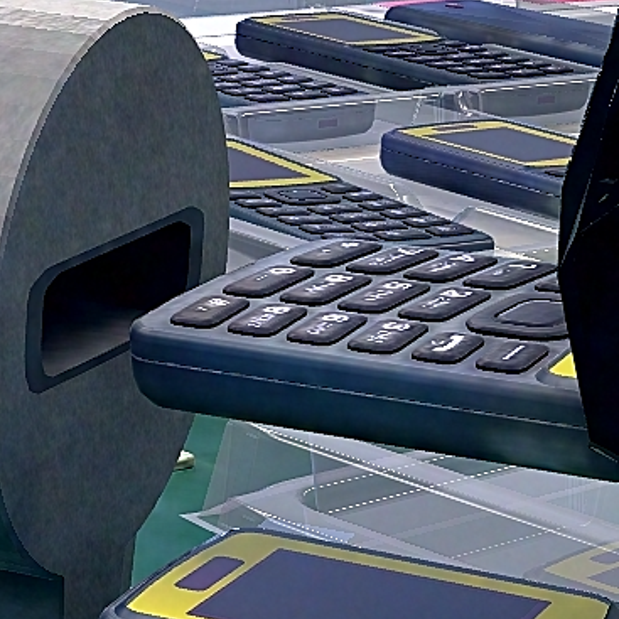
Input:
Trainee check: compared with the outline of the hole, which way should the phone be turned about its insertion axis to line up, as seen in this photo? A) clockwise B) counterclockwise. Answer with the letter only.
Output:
A
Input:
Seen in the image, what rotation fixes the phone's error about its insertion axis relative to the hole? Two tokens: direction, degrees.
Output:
clockwise 6.6
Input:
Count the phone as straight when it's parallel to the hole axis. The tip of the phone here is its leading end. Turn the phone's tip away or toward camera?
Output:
toward
